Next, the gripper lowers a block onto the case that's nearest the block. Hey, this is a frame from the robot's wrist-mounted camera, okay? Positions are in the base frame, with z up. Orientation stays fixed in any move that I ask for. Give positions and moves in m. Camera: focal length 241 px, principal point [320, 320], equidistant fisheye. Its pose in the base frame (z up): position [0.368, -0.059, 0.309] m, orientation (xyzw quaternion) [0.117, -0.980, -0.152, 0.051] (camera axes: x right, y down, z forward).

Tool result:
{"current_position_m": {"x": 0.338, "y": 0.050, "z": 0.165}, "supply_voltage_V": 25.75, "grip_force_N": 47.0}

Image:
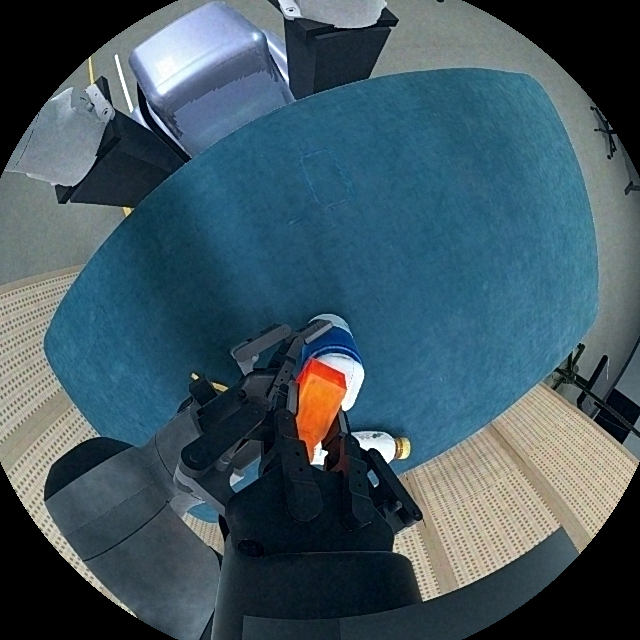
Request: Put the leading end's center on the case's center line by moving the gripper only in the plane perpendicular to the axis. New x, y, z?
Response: {"x": 0.312, "y": 0.052, "z": 0.165}
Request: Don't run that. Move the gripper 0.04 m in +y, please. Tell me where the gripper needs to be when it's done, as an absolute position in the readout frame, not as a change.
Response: {"x": 0.338, "y": 0.090, "z": 0.165}
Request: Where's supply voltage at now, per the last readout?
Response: 25.75 V
